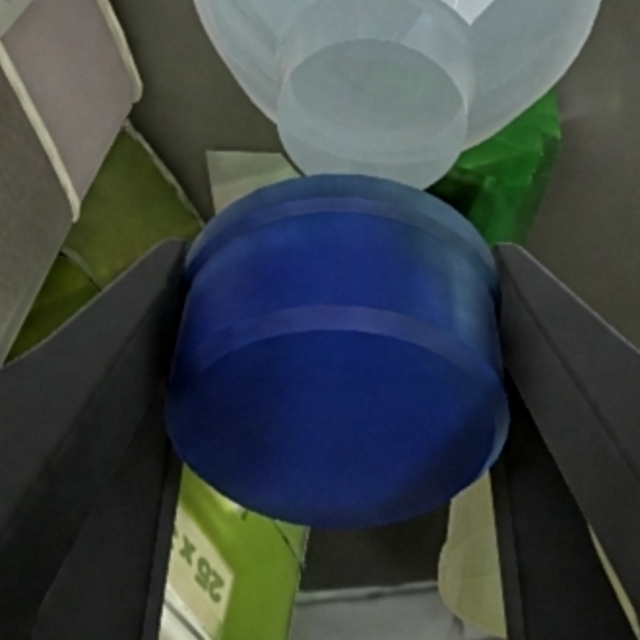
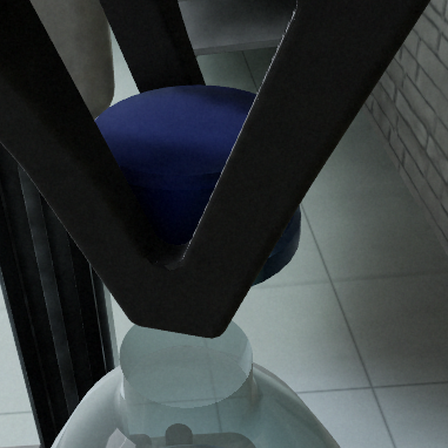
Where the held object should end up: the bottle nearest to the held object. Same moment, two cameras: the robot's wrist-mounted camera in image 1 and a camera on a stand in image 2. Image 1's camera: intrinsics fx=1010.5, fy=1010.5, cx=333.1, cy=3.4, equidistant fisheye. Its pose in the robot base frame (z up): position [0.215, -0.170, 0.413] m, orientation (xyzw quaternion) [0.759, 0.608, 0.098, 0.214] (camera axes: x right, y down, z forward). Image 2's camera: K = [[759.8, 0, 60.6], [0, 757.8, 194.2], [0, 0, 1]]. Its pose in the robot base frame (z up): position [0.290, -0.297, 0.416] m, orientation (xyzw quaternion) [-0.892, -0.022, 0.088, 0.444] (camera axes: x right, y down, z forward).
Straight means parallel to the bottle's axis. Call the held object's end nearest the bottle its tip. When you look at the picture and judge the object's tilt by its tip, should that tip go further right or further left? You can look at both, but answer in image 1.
The tip should go further right.

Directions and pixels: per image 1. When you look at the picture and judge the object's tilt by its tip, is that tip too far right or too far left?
The tip is too far left.

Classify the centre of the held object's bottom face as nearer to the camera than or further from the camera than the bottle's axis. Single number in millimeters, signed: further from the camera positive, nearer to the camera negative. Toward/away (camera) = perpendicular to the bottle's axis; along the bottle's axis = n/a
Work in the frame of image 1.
3

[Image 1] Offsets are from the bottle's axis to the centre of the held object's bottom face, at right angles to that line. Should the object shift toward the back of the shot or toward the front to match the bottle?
Toward the front
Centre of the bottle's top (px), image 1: x=371, y=123
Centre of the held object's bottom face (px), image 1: x=340, y=302
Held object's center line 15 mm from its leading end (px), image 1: x=337, y=402
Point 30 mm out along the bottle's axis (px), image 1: x=349, y=269
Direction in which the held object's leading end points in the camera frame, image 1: [0.03, -0.43, 0.90]
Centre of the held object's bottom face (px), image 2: x=191, y=230
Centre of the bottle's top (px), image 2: x=184, y=353
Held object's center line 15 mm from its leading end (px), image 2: x=188, y=153
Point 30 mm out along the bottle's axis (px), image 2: x=178, y=238
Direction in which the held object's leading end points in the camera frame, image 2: [0.12, 0.84, 0.52]
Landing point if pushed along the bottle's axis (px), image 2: x=197, y=358
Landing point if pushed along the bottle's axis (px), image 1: x=365, y=139
